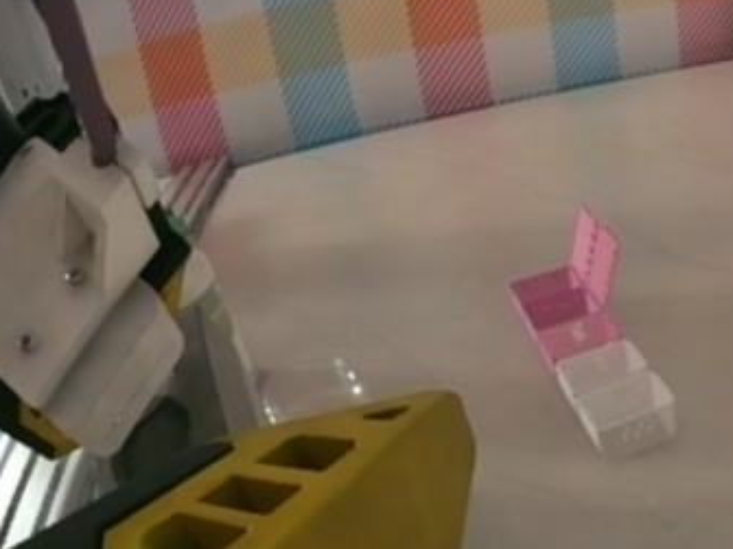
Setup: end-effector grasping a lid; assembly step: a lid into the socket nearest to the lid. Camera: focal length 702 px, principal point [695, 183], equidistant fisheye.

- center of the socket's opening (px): [148, 443]
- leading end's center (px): [137, 383]
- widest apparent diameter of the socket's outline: 107 px
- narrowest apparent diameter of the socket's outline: 69 px
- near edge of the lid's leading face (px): [160, 401]
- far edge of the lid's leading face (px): [117, 366]
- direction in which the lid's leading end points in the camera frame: [0.09, 0.73, 0.68]
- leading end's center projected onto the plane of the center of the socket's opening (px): [142, 387]
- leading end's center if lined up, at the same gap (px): [143, 439]
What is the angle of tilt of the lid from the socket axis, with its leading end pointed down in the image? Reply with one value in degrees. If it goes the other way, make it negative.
2
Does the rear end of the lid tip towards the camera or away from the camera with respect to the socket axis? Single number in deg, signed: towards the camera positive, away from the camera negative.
0
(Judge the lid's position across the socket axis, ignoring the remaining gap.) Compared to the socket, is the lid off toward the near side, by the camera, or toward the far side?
Toward the far side, 24 mm.
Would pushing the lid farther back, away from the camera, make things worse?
Yes
